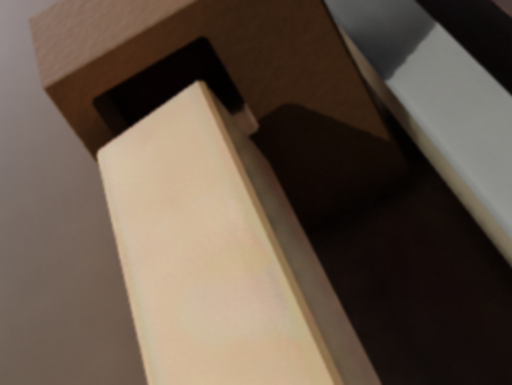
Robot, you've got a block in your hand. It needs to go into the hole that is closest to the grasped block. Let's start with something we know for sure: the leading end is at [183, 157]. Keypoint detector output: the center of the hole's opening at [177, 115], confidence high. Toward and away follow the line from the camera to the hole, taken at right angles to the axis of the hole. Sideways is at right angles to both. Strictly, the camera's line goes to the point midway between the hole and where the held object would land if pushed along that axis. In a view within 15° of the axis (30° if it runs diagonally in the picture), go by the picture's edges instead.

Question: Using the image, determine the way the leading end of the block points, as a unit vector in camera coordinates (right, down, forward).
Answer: [-0.16, -0.40, 0.90]
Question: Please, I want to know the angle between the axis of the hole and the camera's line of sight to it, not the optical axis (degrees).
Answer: 34°
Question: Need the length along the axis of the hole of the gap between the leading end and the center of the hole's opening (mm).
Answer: 10 mm
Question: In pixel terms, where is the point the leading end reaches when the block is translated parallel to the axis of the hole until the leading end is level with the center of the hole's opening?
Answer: [175, 137]
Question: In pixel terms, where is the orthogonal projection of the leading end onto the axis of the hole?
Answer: [185, 134]
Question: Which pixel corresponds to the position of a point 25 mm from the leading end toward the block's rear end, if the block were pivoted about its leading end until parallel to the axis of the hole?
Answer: [207, 216]
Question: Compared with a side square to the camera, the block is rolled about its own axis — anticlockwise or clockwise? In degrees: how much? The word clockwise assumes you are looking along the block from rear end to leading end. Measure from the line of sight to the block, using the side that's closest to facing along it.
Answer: Anticlockwise, 17°
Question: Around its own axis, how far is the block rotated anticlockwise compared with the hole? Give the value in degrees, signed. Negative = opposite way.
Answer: 7
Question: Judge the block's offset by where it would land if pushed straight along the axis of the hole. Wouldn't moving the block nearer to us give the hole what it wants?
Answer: Yes
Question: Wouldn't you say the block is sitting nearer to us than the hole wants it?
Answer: No
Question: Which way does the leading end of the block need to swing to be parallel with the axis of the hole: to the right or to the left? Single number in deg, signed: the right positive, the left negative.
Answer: -1
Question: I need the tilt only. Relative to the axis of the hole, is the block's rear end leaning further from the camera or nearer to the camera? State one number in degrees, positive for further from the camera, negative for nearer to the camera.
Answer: -2
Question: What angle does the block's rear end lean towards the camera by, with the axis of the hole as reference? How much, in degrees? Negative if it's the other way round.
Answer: 2
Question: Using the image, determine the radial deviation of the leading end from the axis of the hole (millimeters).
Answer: 7 mm
